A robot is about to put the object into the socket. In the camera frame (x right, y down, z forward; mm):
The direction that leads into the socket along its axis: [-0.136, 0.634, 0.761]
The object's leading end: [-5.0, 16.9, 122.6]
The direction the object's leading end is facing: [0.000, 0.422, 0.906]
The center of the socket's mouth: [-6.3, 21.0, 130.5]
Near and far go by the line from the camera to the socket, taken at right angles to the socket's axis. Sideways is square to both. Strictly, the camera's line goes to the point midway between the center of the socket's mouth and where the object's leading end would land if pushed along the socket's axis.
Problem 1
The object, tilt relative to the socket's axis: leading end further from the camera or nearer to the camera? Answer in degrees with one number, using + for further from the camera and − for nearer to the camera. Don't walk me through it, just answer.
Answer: 16
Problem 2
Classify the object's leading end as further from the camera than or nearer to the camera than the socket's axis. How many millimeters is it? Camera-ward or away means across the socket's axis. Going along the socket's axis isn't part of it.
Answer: nearer, 1.8 mm
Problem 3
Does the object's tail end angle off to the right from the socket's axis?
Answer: no
